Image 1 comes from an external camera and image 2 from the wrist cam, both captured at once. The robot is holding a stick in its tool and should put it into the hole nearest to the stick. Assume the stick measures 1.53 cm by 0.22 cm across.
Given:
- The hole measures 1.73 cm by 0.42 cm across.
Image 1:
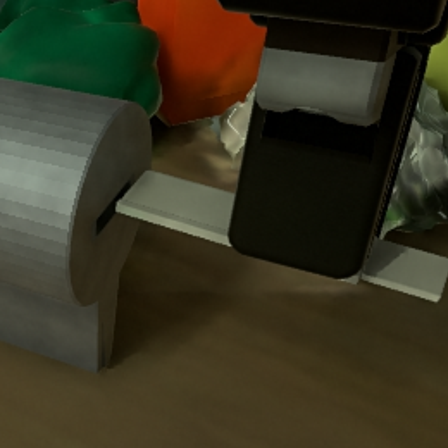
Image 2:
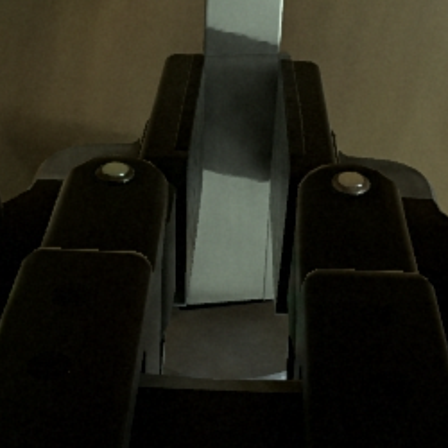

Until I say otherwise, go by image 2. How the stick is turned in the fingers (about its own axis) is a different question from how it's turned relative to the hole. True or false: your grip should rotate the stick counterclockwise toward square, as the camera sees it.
False

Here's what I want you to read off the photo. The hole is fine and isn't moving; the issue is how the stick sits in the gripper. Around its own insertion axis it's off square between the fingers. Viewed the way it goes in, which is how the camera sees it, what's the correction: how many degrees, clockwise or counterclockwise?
13 degrees clockwise

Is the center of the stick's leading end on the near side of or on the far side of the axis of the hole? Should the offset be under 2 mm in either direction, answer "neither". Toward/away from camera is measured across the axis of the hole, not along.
Near side

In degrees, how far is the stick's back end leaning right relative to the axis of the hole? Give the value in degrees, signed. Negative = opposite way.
0

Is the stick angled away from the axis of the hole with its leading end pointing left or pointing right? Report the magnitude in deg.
0°

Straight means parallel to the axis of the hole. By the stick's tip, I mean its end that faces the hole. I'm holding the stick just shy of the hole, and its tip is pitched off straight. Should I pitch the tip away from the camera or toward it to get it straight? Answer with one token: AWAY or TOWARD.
AWAY

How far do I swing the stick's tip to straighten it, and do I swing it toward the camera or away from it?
3°, away from the camera
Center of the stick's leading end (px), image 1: (131, 189)
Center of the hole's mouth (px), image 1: (113, 206)
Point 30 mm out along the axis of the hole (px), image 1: (268, 244)
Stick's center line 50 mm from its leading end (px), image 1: (409, 270)
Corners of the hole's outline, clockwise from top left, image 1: (130, 177), (129, 194), (95, 238), (96, 220)
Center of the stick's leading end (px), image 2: (228, 298)
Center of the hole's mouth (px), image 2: (226, 298)
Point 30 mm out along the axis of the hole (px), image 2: (233, 143)
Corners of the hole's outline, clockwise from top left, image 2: (175, 297), (271, 286), (277, 300), (179, 311)
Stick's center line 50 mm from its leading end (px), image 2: (244, 14)
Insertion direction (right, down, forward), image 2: [-0.05, 0.95, 0.32]
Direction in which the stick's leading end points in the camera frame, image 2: [-0.06, 0.96, 0.27]
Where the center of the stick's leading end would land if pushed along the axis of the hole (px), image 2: (227, 315)
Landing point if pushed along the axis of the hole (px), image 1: (116, 186)

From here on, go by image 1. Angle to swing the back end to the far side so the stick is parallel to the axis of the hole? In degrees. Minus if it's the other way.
-1
